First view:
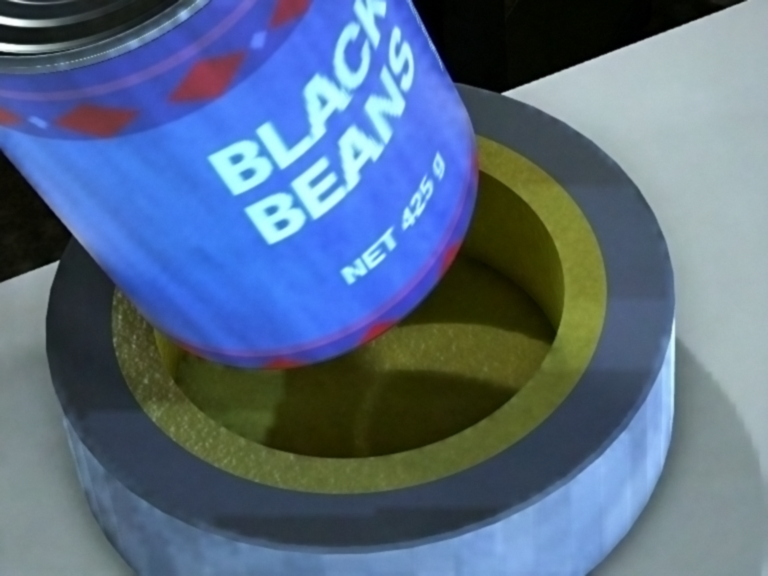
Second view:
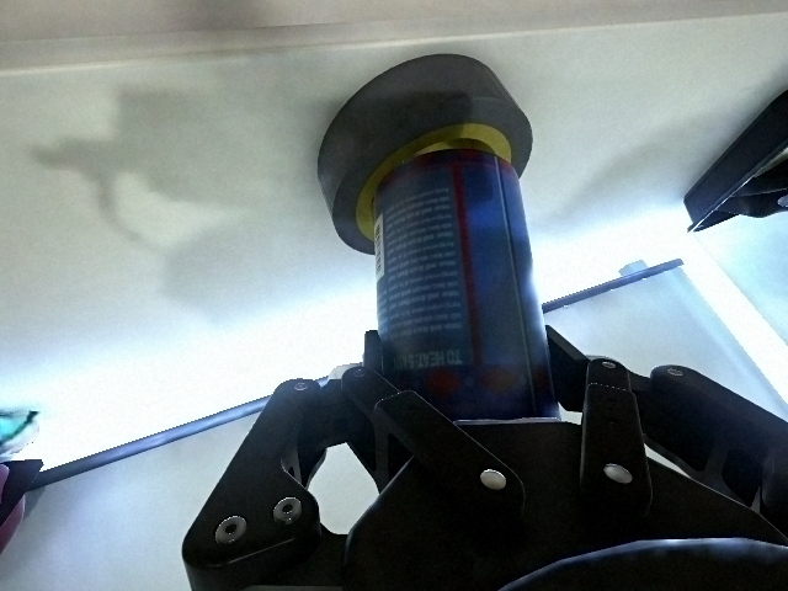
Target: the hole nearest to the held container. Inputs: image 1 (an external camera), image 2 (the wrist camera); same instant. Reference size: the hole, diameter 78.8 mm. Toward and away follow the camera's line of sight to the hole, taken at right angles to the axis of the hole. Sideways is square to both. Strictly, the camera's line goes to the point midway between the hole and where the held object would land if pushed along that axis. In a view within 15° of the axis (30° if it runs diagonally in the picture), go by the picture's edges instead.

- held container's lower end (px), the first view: (293, 195)
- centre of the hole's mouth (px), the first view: (357, 294)
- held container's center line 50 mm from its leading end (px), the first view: (206, 64)
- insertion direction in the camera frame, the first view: [0.08, 0.66, 0.75]
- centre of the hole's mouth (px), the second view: (434, 196)
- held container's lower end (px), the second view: (444, 196)
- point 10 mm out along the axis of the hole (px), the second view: (440, 209)
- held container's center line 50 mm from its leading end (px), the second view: (453, 287)
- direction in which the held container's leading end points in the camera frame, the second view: [-0.04, -0.95, 0.31]
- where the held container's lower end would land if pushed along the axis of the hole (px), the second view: (433, 176)
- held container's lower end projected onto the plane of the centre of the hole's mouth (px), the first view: (301, 247)

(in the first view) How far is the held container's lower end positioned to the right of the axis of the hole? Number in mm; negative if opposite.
-9.5

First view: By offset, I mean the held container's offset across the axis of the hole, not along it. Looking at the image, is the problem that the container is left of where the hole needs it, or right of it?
It's left of it.

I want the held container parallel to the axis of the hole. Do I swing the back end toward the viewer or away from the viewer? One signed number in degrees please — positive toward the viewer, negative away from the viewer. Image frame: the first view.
-13

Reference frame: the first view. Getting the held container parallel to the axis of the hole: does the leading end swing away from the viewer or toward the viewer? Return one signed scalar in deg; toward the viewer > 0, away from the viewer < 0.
13

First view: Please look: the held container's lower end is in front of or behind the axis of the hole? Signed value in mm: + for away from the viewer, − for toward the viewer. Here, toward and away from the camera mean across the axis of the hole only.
14.1

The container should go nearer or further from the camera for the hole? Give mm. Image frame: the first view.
Nearer, 14.1 mm.

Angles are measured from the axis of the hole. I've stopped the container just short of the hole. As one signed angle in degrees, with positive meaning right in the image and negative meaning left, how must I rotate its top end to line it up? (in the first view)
13°

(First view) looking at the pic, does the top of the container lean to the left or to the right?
left
